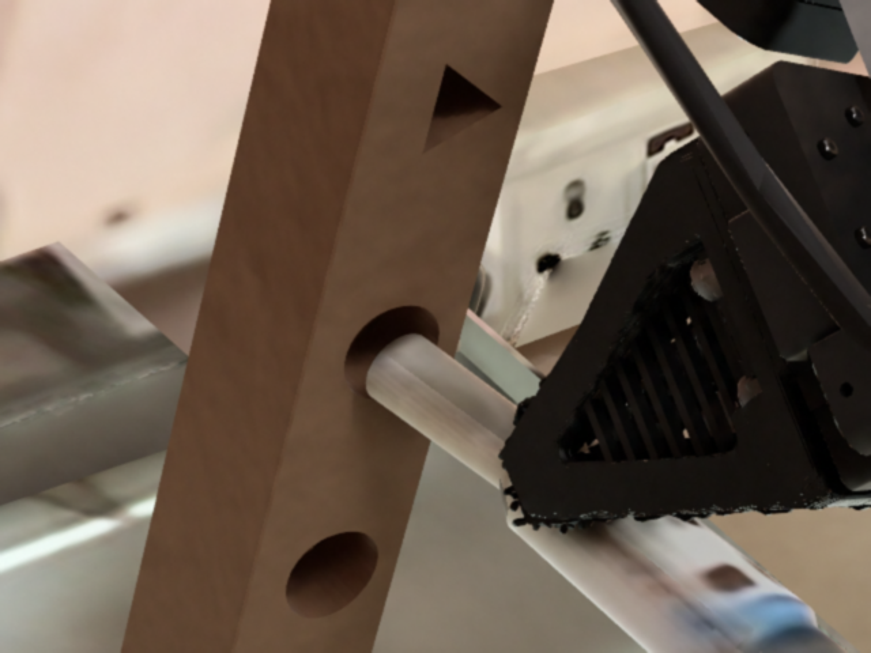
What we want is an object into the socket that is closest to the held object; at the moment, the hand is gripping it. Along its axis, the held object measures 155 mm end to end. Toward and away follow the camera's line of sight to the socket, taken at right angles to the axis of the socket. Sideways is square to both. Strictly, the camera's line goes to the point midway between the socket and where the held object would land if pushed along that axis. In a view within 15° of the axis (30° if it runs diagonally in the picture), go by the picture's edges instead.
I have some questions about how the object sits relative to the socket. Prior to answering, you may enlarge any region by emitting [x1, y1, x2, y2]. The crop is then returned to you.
[270, 200, 500, 430]
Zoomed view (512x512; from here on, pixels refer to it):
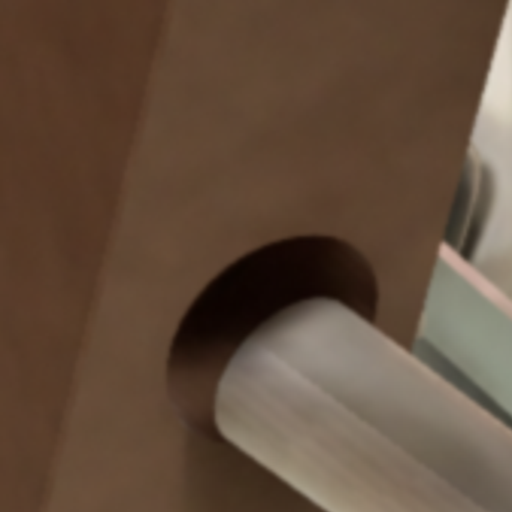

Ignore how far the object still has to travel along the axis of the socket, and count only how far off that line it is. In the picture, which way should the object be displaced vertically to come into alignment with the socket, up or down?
Up

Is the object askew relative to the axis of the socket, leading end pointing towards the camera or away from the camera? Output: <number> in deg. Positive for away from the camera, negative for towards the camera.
-7

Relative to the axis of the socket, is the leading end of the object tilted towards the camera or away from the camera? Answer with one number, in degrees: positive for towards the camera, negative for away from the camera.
7

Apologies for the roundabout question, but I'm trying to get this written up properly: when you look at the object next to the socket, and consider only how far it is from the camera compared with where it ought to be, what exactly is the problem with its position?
It's too far from the camera

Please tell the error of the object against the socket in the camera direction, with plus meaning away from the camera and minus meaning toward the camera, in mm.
+1.0 mm
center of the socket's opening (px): (272, 337)
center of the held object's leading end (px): (283, 369)
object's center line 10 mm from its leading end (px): (352, 426)
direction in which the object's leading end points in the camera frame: [-0.64, -0.51, 0.58]
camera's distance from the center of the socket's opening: 55.3 cm
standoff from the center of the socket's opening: 2.8 mm
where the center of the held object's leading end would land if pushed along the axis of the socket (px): (267, 354)
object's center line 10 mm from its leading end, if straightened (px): (343, 424)
